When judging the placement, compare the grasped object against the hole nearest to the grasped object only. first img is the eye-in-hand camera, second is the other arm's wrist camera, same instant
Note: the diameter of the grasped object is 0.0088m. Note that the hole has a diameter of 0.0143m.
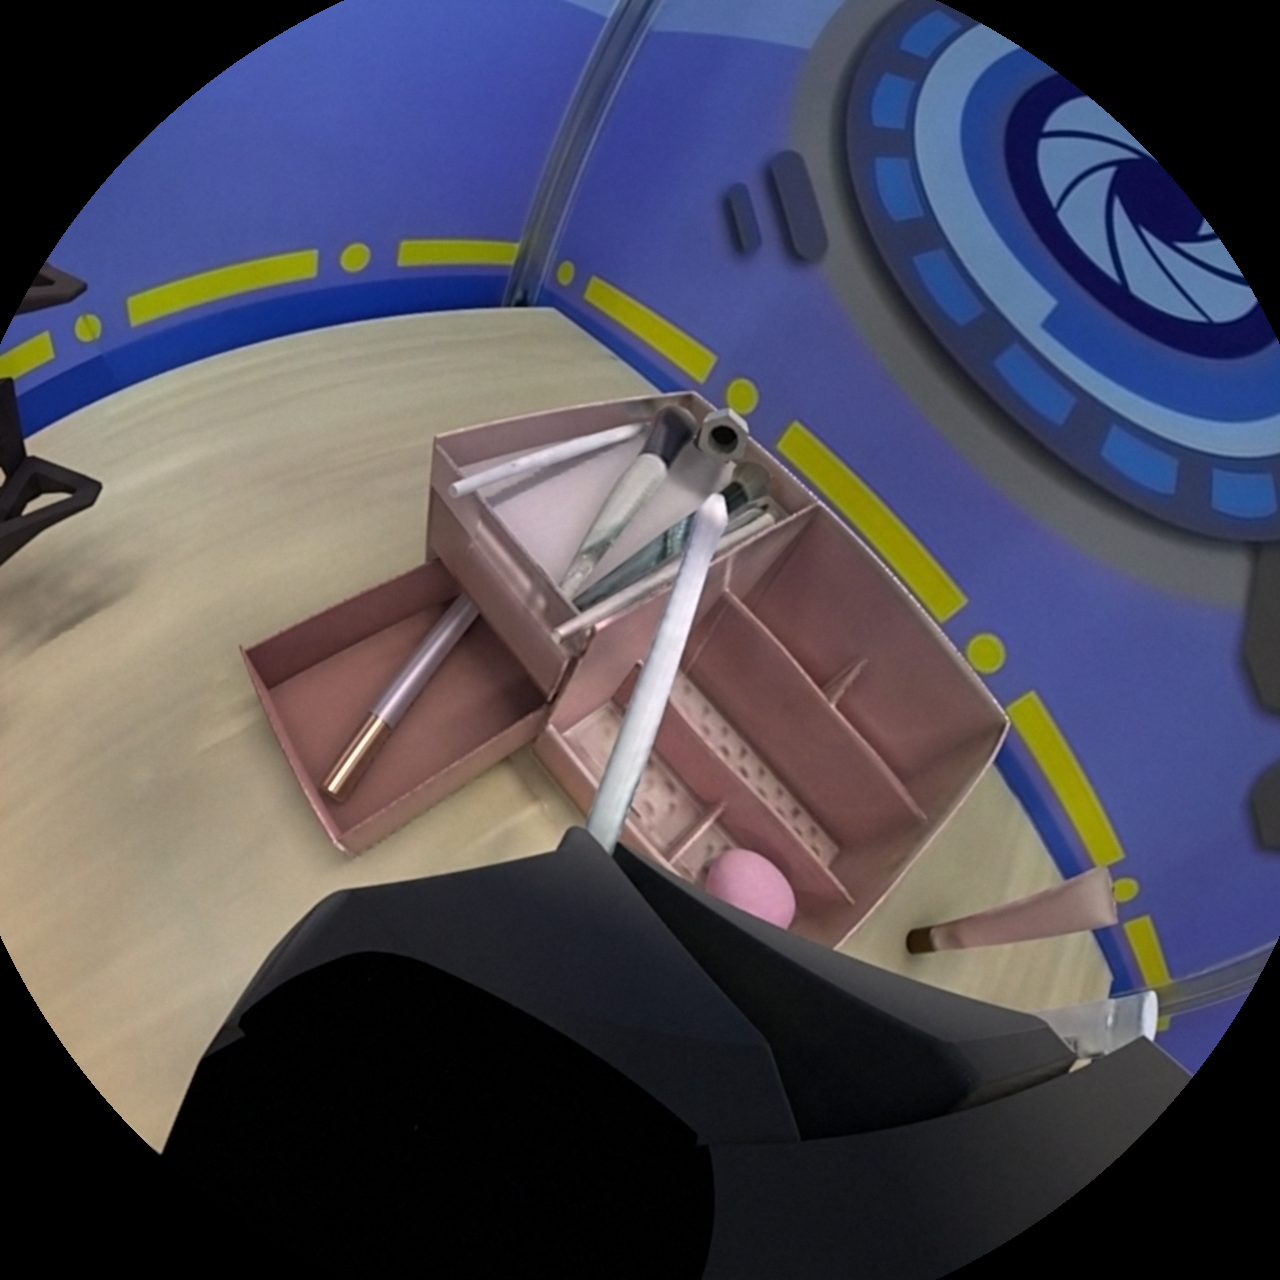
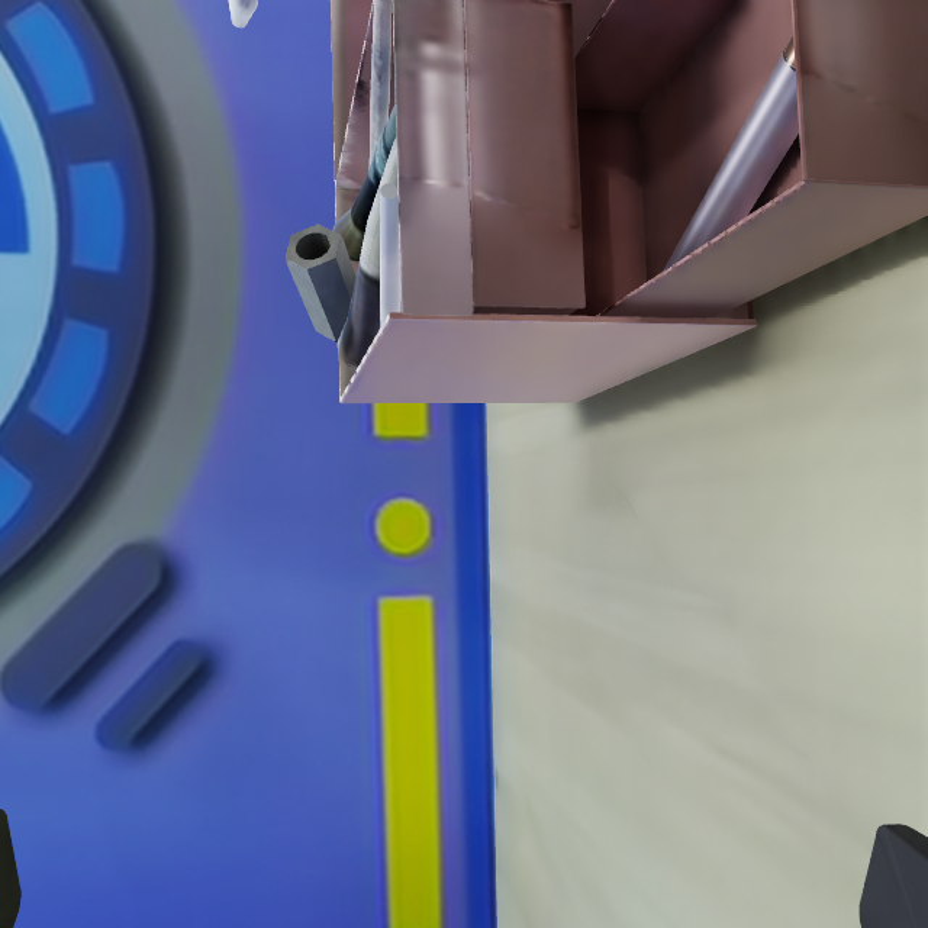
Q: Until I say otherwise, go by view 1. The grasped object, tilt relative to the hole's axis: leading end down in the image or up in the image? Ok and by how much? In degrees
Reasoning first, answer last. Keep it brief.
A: Leading end at (717, 498)
50 mm back along its center line: (666, 649)
If it were straight, that would be at (706, 568)
The difference has a component of 97.5 px down in the image
At about 4.4 px/mm, that's 97.5 / 4.4 = 22.2 mm
Its back end leans asin(22.2 / 50) = 26° that way, so its leading end points up in the image
Final answer: 26° up

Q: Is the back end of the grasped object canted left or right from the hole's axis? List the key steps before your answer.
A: Leading end at (717, 498)
50 mm back along its center line: (666, 649)
If it were straight, that would be at (706, 568)
The difference has a component of 38.7 px left
At about 4.99 px/mm, that's 38.7 / 4.99 = 7.8 mm
Its back end leans asin(7.8 / 50) = 9° that way, so its leading end points right
Final answer: left

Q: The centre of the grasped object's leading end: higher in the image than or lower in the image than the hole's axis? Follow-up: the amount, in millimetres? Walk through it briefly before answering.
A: Leading end at (717, 498), hole at (722, 439)
Gap along the axis ≈ 94.6 mm
Pushed straight in, it lands at (724, 447)
Its miss has a component of 6.9 px down in the image
Scale that way ≈ 2.1 px/mm
Offset = 6.9 / 2.1 = 3.3 mm
Final answer: 3.3 mm lower

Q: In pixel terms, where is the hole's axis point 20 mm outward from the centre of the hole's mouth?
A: (721, 446)

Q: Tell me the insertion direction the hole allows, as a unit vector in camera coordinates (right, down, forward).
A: [0.18, -0.52, 0.83]

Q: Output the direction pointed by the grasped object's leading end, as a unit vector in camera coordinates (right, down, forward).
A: [0.31, -0.82, 0.48]

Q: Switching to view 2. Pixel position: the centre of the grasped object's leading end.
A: (238, 24)

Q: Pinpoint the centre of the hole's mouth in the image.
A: (313, 246)

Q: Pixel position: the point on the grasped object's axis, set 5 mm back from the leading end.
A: (241, 9)

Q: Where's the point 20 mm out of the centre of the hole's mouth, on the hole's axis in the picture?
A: (298, 209)

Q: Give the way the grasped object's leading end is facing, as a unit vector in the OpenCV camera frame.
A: [-0.34, 0.56, 0.75]

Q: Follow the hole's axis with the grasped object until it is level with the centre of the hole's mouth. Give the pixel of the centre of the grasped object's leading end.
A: (319, 240)

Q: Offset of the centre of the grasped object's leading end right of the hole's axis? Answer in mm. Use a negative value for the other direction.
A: 3.0
